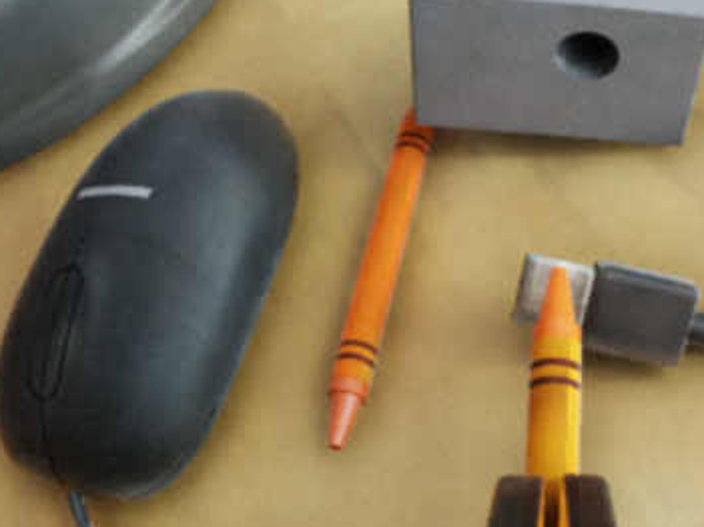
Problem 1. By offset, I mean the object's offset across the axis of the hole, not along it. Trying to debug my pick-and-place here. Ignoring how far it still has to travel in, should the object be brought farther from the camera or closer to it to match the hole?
Closer
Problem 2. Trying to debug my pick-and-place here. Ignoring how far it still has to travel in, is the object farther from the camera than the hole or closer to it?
Farther
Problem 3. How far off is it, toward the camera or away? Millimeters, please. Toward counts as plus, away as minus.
-1.8 mm
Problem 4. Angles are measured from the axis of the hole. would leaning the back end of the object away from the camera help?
no
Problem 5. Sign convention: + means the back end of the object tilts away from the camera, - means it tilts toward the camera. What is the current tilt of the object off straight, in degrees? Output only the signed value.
+7
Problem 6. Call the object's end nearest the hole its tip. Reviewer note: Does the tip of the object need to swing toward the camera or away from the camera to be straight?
The tip needs to swing 7° away from the camera.
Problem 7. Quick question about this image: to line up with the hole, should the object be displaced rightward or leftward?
It should be displaced rightward.
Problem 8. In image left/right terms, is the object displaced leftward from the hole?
Yes
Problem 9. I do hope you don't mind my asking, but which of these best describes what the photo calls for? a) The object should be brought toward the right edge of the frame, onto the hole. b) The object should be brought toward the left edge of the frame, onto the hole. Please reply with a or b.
a
